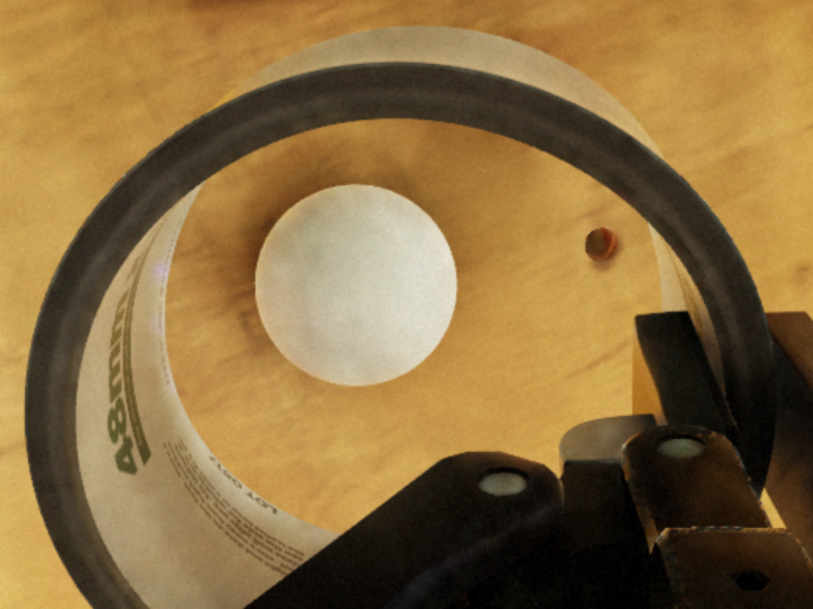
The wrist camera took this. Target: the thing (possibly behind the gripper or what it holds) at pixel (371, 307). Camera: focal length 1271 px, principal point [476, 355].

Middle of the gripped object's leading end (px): [409, 316]
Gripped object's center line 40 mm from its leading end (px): [395, 409]
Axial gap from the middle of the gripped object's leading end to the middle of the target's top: 35.3 mm
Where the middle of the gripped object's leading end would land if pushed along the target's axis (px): [375, 271]
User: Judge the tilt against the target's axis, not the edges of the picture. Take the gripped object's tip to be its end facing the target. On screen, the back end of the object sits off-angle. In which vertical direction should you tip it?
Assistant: Up
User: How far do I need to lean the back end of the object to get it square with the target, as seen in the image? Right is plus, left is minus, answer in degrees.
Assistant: 13°
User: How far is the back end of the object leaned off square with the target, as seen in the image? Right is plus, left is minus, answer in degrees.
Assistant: -13°
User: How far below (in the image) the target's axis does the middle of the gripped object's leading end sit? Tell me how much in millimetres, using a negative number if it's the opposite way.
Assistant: -6.7
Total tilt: 13 deg
